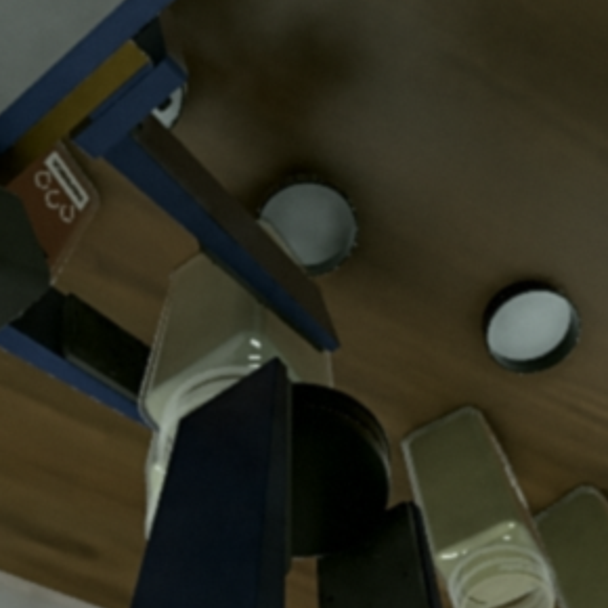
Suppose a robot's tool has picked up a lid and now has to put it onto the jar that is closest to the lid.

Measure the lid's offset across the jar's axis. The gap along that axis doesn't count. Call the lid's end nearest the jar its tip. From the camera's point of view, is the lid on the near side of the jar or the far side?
The near side.
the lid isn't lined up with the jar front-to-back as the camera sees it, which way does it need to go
back, away from the camera
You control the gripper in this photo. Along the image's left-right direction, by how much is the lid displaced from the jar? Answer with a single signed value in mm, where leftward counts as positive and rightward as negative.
-14.3 mm
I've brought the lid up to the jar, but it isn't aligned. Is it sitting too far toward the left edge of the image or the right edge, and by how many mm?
The right edge, 14.3 mm
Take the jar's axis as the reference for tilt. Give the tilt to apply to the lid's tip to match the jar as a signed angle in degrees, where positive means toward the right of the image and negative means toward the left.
-3°
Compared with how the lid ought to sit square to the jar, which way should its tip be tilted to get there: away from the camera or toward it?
Away from the camera
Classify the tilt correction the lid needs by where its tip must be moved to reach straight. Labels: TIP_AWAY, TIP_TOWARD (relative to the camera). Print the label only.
TIP_AWAY
